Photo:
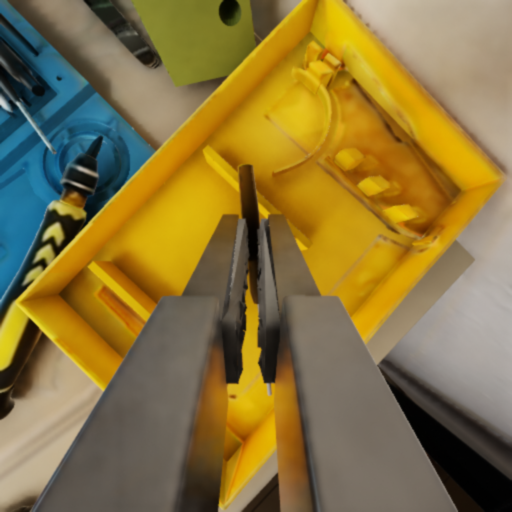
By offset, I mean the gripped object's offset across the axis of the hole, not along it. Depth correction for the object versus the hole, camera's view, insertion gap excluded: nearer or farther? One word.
farther
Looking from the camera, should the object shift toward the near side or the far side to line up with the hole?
Far side
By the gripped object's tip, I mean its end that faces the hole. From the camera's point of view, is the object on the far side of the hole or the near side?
The near side
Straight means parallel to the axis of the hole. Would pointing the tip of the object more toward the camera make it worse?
Yes
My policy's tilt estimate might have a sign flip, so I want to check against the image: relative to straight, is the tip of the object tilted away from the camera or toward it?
The tip is tilted toward the camera.
